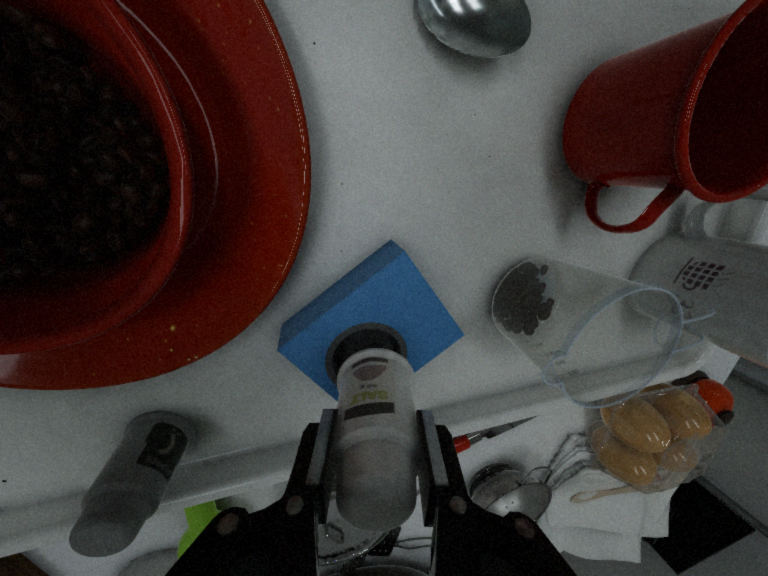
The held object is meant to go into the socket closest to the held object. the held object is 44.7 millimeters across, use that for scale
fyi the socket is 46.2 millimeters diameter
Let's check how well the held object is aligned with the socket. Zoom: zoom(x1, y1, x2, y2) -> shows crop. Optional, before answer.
zoom(200, 256, 520, 576)
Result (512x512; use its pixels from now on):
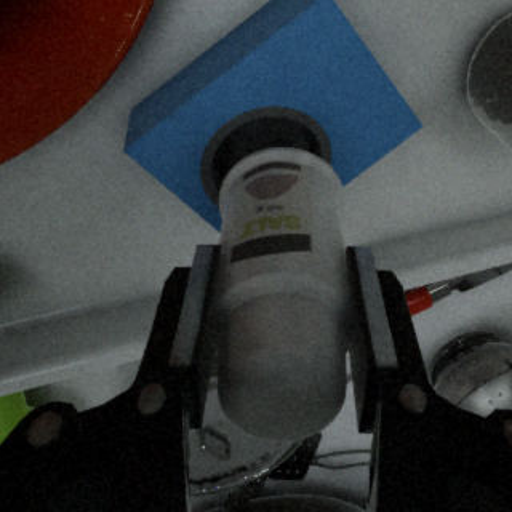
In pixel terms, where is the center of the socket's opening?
[267, 165]
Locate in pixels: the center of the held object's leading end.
[281, 198]
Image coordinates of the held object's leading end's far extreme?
[295, 245]
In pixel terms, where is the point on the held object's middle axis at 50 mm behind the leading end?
[282, 323]
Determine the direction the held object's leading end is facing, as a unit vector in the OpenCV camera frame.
[-0.03, -0.36, 0.93]
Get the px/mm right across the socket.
2.4
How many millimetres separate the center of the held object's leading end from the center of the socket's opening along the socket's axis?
26.6 mm
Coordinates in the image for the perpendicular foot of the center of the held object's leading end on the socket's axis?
[280, 208]
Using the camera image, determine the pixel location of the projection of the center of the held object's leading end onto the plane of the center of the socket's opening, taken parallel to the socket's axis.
[268, 157]
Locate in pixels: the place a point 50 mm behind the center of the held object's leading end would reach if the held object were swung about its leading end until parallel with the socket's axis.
[320, 320]
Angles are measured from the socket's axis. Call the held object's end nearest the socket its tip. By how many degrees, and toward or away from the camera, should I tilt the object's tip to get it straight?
3 degrees, toward the camera.
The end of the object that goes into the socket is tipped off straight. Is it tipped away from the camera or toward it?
away
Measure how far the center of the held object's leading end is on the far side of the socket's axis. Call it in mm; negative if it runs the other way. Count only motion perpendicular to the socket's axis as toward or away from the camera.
-3.9
